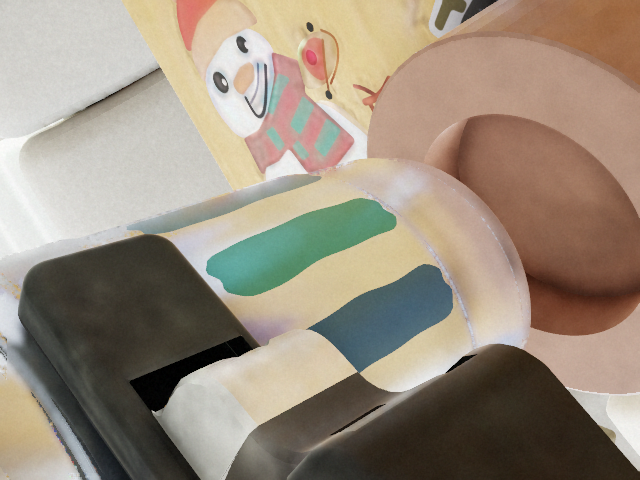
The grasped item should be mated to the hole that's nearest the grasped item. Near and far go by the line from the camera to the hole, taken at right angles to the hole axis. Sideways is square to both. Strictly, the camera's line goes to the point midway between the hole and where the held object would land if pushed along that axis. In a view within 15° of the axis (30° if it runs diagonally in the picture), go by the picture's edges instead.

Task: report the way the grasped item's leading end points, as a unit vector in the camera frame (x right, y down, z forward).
[0.66, -0.32, 0.68]

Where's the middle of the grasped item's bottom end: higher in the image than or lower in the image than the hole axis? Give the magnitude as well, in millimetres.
9.4 mm higher

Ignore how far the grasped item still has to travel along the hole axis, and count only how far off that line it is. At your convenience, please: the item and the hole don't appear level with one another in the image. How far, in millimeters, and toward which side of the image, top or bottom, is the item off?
Toward the top, 9.4 mm

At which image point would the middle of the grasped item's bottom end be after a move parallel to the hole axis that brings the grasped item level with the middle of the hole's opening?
(499, 206)

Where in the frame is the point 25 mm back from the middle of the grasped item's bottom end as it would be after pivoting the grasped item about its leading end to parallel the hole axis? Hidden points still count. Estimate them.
(349, 340)

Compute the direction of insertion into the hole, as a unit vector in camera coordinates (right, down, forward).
[0.68, -0.52, 0.52]

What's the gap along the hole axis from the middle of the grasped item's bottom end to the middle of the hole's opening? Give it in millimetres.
39.3 mm

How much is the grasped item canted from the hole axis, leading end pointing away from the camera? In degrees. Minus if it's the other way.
14

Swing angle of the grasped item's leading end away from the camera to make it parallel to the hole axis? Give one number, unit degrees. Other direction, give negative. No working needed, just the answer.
-14

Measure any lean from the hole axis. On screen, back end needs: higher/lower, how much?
Lower, 6°

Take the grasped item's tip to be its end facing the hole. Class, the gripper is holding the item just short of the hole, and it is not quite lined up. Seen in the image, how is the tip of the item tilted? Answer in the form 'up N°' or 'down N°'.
down 6°

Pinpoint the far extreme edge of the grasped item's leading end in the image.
(350, 339)

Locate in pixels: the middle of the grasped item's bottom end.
(414, 282)

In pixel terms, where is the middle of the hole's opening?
(522, 231)
